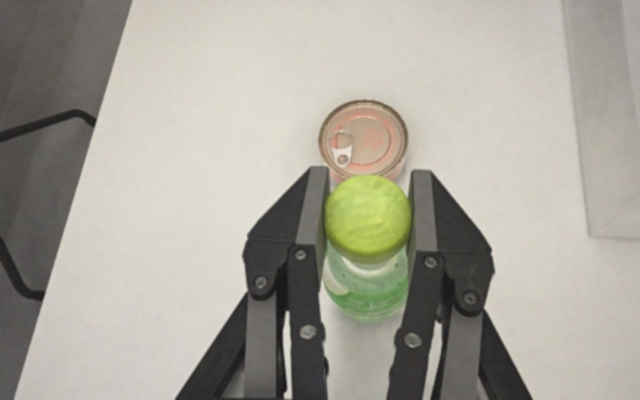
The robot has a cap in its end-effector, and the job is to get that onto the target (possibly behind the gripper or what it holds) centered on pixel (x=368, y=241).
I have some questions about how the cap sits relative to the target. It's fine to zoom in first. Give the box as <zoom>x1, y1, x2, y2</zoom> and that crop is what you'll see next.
<zoom>280, 120, 470, 310</zoom>
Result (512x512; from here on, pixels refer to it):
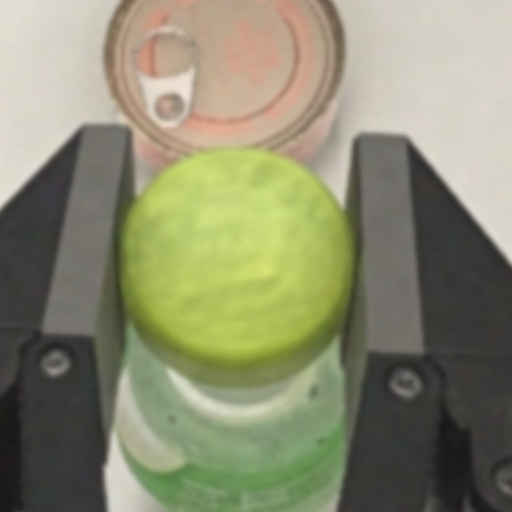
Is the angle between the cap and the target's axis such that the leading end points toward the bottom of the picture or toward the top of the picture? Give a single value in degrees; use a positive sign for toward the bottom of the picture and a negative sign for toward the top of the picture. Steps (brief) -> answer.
Leading end at x=236, y=278
10 mm back along its center line: x=235, y=252
If it were straight, that would be at x=234, y=258
The difference has a component of 6.3 px toward the top of the picture
At about 7.57 px/mm, that's 6.3 / 7.57 = 0.8 mm
Its top leans asin(0.8 / 10) = 5° that way, so its leading end points toward the bottom of the picture
So: 5
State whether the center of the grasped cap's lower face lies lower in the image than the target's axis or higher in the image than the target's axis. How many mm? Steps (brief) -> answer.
Leading end at x=236, y=278, target at x=239, y=326
Gap along the axis ≈ 55.9 mm
Pushed straight on, it lands at x=241, y=358
Its miss has a component of 32.8 px toward the bottom of the picture
Scale that way ≈ 5.43 px/mm
Offset = 32.8 / 5.43 = 6.0 mm
So: lower, 6.0 mm
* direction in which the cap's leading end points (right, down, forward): [0.11, 0.39, 0.91]
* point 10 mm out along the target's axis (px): x=238, y=313
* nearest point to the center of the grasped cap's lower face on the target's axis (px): x=233, y=236
